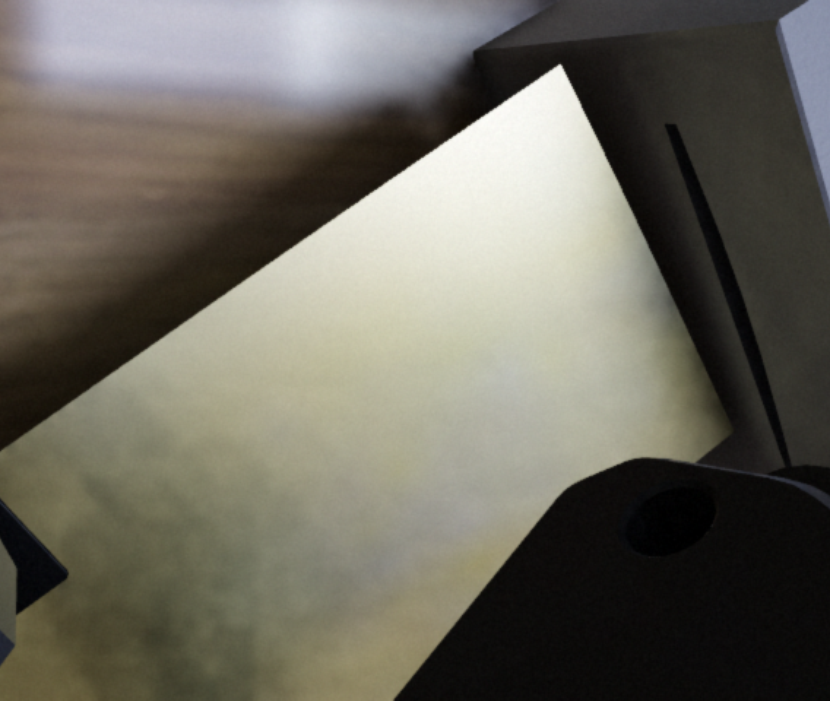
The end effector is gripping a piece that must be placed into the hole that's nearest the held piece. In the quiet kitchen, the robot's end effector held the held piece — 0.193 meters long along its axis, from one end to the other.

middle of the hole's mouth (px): [748, 339]
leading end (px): [657, 265]
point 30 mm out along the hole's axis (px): [624, 434]
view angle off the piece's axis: 68.1°
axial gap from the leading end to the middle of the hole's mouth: 6 mm
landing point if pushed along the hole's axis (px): [680, 248]
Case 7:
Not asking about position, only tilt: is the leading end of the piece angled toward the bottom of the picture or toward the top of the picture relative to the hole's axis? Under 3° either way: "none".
none
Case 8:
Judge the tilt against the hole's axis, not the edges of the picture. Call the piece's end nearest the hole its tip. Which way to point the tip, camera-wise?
Away from the camera.
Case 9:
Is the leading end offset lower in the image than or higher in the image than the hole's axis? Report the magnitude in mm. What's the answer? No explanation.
higher, 20 mm
